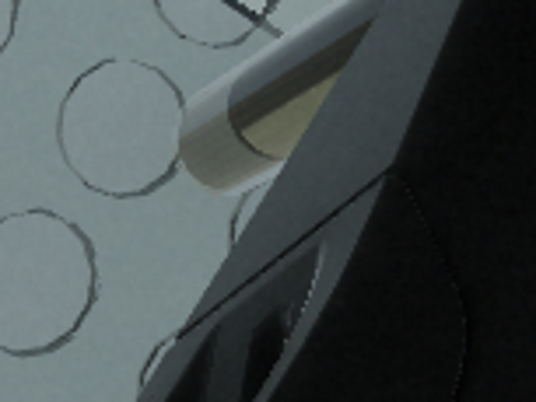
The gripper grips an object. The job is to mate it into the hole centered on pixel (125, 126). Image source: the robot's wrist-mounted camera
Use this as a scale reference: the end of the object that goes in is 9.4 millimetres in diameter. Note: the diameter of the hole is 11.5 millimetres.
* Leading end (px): [222, 142]
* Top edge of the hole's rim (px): [127, 59]
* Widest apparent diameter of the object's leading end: 111 px
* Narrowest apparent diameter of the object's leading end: 99 px
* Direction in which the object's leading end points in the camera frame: [-0.42, 0.41, 0.81]
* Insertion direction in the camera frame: [-0.34, 0.21, 0.92]
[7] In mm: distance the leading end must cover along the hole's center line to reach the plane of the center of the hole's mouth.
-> Hard to tell when looking along the axis: about 0 to 19 mm. A look from the side would help.
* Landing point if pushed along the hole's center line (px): [205, 142]
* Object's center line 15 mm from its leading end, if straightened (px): [273, 141]
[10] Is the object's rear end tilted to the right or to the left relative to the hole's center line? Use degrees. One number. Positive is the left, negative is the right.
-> -5
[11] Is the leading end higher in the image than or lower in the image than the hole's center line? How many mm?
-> Lower, 1 mm
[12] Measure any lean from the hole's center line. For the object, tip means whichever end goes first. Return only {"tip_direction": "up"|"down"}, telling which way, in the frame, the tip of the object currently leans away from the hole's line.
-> {"tip_direction": "down"}
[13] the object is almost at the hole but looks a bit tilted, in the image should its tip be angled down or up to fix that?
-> its tip should be angled up.
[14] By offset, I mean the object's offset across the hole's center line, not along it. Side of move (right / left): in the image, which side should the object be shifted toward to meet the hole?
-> Left
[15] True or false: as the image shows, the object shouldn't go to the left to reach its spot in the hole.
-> False
